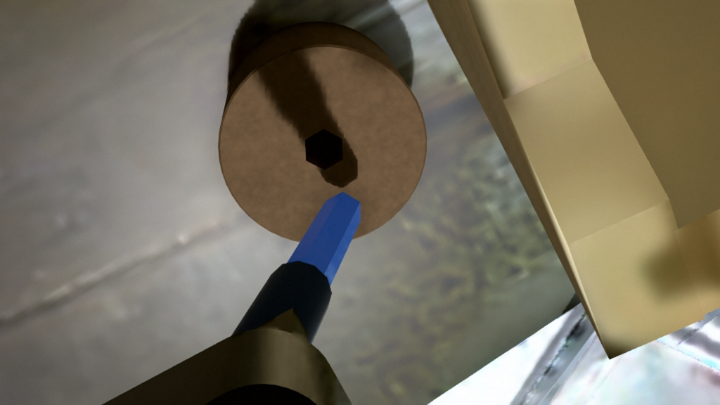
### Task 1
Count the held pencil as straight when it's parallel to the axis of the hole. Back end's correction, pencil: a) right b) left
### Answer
a
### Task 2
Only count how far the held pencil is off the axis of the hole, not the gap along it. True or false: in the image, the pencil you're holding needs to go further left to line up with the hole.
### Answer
True
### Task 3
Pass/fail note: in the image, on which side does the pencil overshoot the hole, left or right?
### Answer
Right
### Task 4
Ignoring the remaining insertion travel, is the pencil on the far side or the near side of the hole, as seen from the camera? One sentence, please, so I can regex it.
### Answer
It is on the far side.
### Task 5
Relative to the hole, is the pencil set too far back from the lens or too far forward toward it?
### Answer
Too far back from the lens, 11 mm.
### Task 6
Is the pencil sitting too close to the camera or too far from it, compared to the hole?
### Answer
Too far
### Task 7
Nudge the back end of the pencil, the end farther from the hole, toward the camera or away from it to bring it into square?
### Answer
Away from it
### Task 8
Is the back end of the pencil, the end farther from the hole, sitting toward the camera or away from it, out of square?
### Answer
Toward the camera
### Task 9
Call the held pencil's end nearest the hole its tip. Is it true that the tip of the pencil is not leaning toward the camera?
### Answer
Yes
